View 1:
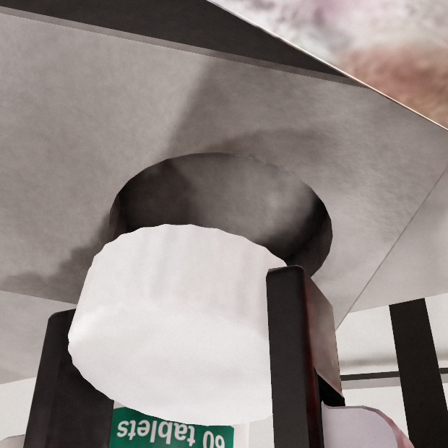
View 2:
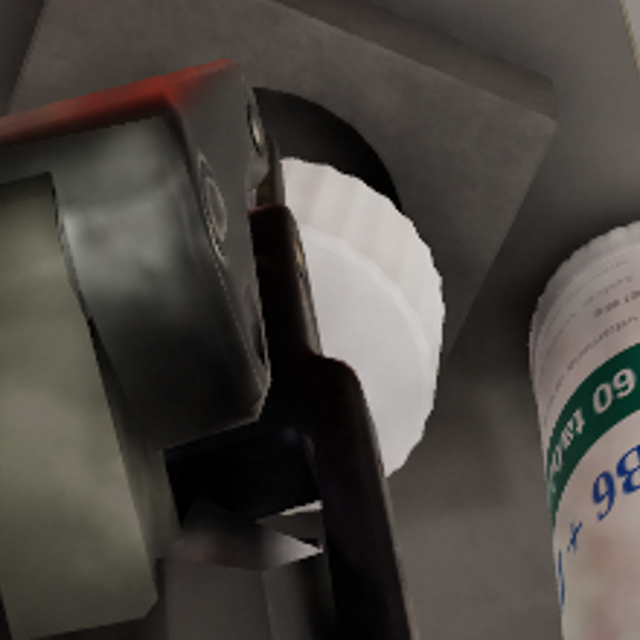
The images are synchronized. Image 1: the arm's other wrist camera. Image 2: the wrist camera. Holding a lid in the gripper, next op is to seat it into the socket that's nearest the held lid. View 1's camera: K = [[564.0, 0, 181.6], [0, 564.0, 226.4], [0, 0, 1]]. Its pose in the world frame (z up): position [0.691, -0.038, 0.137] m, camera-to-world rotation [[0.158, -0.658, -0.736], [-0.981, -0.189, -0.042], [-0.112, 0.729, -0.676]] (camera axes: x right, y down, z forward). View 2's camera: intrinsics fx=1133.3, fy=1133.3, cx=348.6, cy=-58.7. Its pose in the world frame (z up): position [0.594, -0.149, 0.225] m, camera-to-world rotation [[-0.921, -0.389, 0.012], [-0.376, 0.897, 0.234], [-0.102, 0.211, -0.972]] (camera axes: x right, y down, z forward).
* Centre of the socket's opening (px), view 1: [218, 238]
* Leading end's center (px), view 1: [195, 300]
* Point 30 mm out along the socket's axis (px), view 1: [208, 349]
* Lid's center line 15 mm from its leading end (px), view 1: [185, 356]
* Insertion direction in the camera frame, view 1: [0.11, -0.73, 0.68]
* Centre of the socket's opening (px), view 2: [253, 231]
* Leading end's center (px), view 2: [285, 301]
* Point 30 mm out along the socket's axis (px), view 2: [215, 325]
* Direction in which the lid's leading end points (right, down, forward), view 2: [0.12, -0.26, 0.96]
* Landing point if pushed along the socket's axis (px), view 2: [296, 265]
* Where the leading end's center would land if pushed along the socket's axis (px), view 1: [199, 260]
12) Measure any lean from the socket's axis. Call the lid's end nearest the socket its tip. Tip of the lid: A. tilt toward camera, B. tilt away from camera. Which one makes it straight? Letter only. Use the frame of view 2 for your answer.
B
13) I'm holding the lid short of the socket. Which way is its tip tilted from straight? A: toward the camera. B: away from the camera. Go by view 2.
A
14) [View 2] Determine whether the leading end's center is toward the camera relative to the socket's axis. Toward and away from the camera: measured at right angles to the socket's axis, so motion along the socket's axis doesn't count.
No
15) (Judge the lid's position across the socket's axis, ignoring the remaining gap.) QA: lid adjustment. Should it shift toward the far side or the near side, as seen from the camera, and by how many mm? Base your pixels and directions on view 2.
Near side, 3.3 mm
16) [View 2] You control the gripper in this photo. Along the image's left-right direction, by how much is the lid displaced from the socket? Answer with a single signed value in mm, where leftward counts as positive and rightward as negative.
-9.1 mm
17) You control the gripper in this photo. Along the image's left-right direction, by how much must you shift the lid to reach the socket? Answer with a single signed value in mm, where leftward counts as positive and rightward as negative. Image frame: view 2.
+9.1 mm
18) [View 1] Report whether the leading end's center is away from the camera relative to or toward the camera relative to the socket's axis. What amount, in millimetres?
Away, 8.8 mm
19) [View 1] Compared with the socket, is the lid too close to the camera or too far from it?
Too far
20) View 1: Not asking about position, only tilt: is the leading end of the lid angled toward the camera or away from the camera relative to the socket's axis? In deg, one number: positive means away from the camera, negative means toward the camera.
0
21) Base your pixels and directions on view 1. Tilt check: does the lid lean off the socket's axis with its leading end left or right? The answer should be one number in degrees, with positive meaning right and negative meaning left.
+3
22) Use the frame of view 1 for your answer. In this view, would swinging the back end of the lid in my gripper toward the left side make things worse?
Yes
